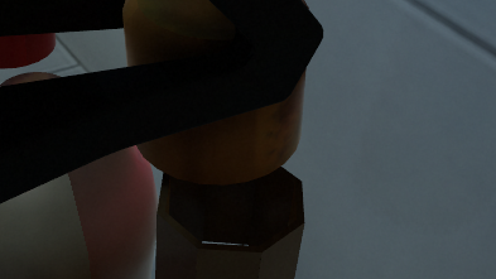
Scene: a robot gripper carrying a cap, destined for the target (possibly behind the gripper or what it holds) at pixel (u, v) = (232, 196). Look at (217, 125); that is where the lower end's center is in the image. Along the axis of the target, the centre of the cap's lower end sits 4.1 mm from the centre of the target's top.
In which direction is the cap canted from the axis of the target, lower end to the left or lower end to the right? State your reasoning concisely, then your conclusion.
Lower end at (217, 125)
20 mm back along its center line: (220, 40)
If it were straight, that would be at (224, 40)
The difference has a component of 4.6 px to the left
At about 5.5 px/mm, that's 4.6 / 5.5 = 0.8 mm
Its back end leans asin(0.8 / 20) = 2° that way, so its lower end points to the right
Answer: Right

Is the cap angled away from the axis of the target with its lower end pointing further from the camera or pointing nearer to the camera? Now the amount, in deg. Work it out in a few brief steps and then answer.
If it were straight, the cap would be seen about 51° from end-on
It's seen about 51° from end-on
Its back end leans 51 - 51 = 0°
Answer: 0 deg

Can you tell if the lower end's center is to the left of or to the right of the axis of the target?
Left

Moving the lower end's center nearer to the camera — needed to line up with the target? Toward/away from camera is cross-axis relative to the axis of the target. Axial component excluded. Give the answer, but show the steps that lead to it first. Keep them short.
Lower end at (217, 125), target at (232, 196)
Gap along the axis ≈ 4.1 mm
Pushed straight on, it lands at (216, 141)
Its miss has a component of 53.7 px further from the camera
Scale that way ≈ 3.46 px/mm
Offset = 53.7 / 3.46 = 15.5 mm
Answer: Yes

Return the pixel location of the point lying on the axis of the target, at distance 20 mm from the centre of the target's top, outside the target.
(241, 111)

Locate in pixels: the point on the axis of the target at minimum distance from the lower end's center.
(234, 180)

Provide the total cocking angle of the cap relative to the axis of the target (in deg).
3 deg
